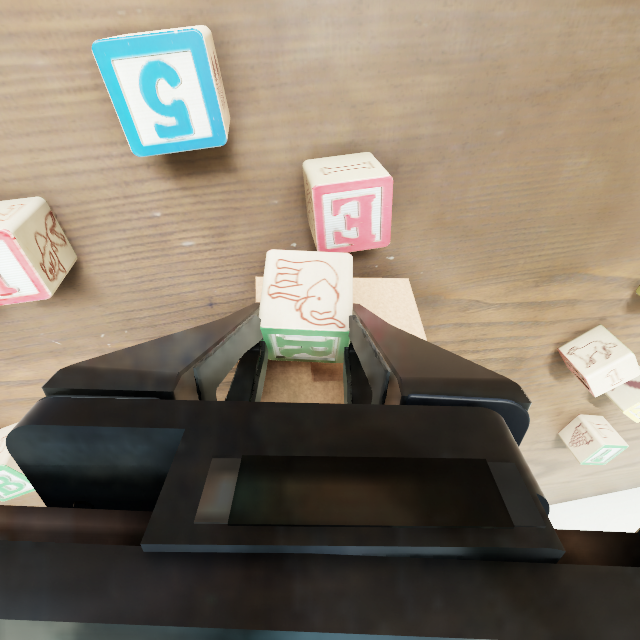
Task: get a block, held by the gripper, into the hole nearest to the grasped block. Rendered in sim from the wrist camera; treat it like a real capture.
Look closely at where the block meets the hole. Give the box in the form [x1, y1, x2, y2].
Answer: [190, 160, 450, 420]
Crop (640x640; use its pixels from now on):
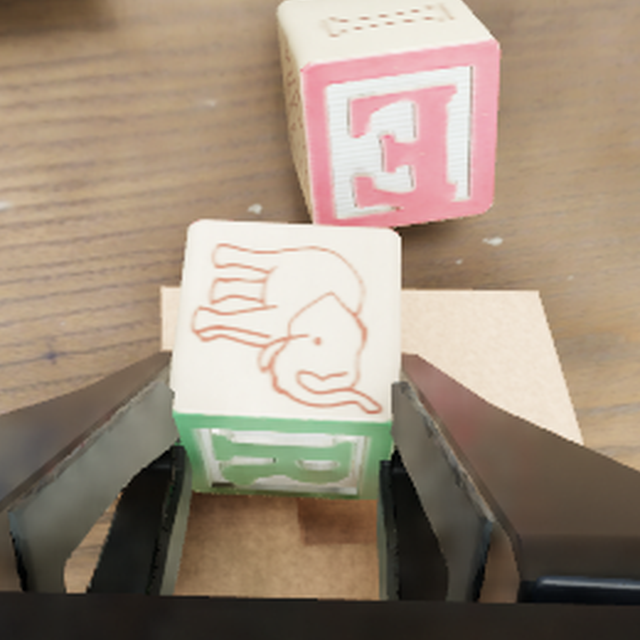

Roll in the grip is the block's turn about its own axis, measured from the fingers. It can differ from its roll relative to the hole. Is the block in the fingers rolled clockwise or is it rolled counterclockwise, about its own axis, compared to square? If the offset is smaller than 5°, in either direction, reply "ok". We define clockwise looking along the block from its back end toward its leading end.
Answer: ok

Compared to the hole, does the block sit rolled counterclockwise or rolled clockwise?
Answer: Clockwise

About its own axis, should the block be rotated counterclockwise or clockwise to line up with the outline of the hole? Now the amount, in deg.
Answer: Counterclockwise, 8.3°

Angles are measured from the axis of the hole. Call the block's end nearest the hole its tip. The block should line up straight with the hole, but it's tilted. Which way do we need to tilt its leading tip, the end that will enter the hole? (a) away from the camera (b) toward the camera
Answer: b

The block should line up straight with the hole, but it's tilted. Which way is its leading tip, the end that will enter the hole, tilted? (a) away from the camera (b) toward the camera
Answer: a

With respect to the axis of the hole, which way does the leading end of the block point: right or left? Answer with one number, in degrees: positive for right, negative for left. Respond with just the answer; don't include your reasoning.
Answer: 5.3
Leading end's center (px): (290, 410)
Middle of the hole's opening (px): (381, 458)
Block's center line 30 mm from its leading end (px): (288, 314)
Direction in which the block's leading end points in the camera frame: [-0.02, 0.43, 0.90]
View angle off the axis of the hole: 31.5°
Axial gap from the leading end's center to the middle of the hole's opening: 10 mm
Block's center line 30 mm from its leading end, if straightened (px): (319, 293)
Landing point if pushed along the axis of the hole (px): (283, 440)
